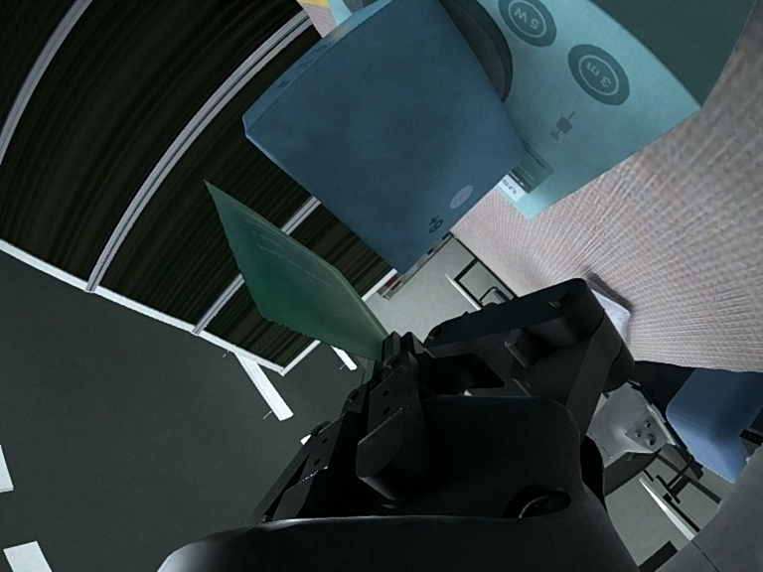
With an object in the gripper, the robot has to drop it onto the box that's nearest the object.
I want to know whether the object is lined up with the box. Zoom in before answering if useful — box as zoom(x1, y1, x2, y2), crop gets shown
zoom(110, 0, 580, 470)
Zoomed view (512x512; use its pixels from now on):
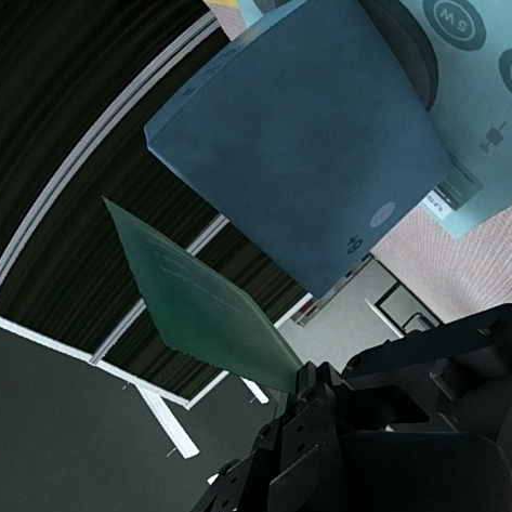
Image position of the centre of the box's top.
(222, 206)
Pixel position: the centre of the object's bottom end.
(227, 302)
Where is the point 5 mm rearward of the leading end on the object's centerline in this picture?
(219, 311)
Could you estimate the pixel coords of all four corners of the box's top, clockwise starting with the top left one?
(141, 128), (263, 238), (320, 303), (145, 148)
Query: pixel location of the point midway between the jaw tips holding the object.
(313, 393)
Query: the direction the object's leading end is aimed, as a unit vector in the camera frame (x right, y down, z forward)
[0.70, -0.70, -0.12]
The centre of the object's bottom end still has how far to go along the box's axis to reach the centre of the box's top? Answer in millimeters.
26 mm
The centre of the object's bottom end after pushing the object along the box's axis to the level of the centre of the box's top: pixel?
(272, 256)
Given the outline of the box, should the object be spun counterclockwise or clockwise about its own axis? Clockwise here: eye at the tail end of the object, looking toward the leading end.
Counterclockwise
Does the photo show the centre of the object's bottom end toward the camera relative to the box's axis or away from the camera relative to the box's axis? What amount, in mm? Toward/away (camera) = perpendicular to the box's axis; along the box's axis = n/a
Can't tell exactly from this view: somewhere between 20 mm toward and 3 mm toward. A closer look or another angle would help.
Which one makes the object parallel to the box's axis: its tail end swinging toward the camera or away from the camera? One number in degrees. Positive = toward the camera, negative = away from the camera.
0
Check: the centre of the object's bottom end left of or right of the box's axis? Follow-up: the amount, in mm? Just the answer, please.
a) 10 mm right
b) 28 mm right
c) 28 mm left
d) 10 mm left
b
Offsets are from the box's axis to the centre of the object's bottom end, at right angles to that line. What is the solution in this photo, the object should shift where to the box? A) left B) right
A
